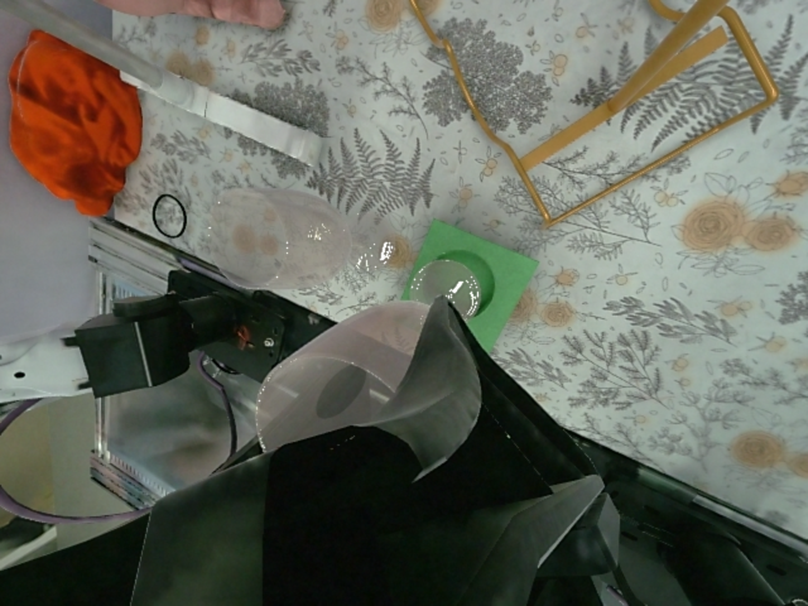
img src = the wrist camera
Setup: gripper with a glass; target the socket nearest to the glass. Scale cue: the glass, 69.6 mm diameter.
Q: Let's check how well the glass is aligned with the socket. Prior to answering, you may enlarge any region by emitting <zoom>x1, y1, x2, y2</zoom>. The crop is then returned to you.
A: <zoom>300, 210, 550, 460</zoom>
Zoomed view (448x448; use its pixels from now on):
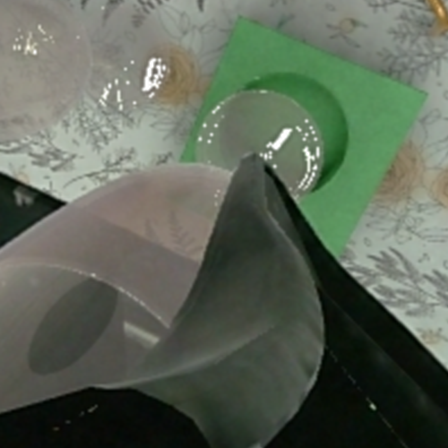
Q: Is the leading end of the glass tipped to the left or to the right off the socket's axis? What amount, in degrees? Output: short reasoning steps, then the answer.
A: Leading end at [257, 153]
50 mm back along its center line: [241, 174]
If it were straight, that would be at [242, 172]
The difference has a component of 0.8 px to the left
At about 2.18 px/mm, that's 0.8 / 2.18 = 0.4 mm
Its back end leans asin(0.4 / 50) = 0° that way
Final answer: 0°
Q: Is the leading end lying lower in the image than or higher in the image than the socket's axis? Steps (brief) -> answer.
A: Leading end at [257, 153], socket at [281, 137]
Gap along the axis ≈ 7.4 mm
Pushed straight in, it lands at [259, 151]
Its miss has a component of 14.8 px toward the bottom of the picture
Scale that way ≈ 1.77 px/mm
Offset = 14.8 / 1.77 = 8.4 mm
Final answer: lower
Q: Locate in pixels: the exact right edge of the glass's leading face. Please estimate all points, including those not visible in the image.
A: [323, 156]
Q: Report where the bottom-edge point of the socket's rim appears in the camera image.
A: [278, 199]
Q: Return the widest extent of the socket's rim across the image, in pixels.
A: 130
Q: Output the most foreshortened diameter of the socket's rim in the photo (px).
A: 127
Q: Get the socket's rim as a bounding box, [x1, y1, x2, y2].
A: [218, 72, 348, 199]
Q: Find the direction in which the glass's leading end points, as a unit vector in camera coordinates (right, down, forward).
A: [0.28, -0.22, 0.94]
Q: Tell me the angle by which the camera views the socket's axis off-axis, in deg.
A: 10
